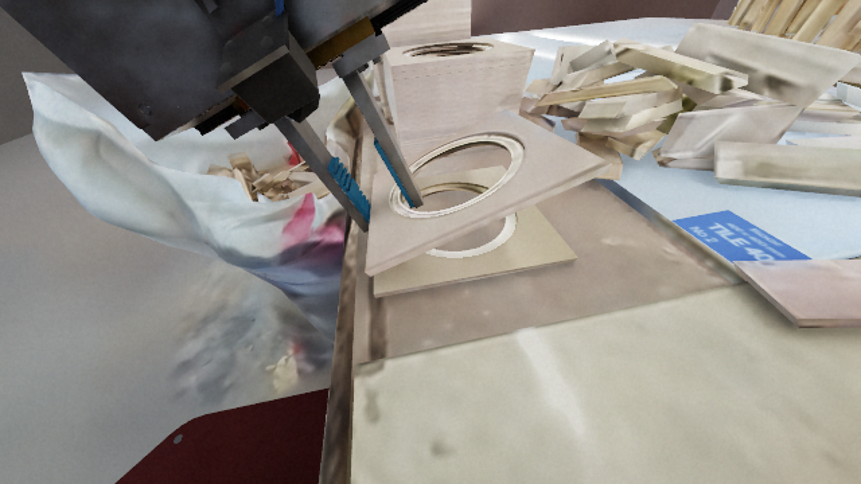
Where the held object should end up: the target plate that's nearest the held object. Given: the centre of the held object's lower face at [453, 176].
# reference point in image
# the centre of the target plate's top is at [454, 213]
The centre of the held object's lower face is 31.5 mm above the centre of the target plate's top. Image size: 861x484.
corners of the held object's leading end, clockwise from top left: [375, 179], [505, 114], [610, 171], [370, 277]
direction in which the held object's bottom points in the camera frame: [0.40, 0.69, 0.60]
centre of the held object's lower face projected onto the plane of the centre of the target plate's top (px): [454, 214]
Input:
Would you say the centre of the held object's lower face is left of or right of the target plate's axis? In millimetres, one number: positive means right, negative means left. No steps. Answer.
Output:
-0.2
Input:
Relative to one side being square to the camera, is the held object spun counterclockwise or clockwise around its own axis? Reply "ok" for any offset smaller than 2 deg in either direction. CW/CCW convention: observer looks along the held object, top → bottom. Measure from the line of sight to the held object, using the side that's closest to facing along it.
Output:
counterclockwise
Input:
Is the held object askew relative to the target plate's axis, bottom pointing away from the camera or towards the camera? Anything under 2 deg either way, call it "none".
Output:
none
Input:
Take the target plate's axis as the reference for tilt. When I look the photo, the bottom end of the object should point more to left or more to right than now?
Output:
left
